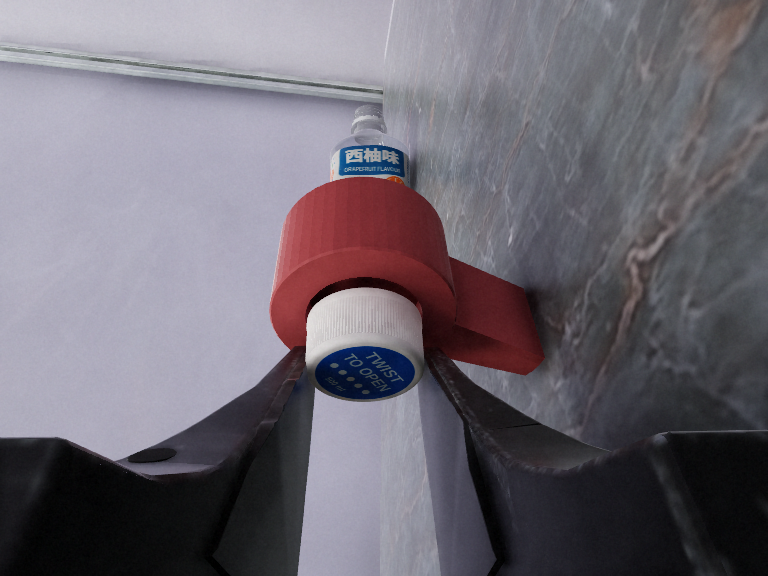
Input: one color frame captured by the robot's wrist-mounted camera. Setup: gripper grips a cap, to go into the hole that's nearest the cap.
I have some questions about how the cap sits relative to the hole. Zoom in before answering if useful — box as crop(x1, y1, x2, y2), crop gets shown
crop(240, 260, 450, 470)
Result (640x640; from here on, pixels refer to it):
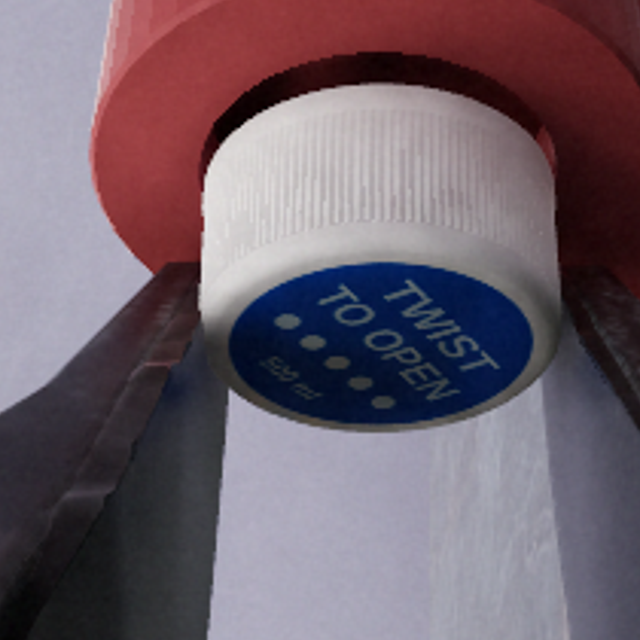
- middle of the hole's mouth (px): (378, 180)
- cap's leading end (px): (379, 196)
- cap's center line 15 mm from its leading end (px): (381, 343)
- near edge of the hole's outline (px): (376, 52)
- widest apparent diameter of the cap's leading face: 349 px
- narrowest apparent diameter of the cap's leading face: 210 px
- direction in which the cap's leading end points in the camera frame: [-0.03, -0.76, 0.65]
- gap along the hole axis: 2 mm
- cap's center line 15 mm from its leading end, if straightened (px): (381, 336)
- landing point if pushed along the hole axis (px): (379, 179)
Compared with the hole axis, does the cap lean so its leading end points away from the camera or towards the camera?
towards
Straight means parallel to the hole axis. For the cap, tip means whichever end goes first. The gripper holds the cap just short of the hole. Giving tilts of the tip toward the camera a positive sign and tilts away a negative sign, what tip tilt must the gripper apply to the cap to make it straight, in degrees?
-4°
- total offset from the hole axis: 0 mm
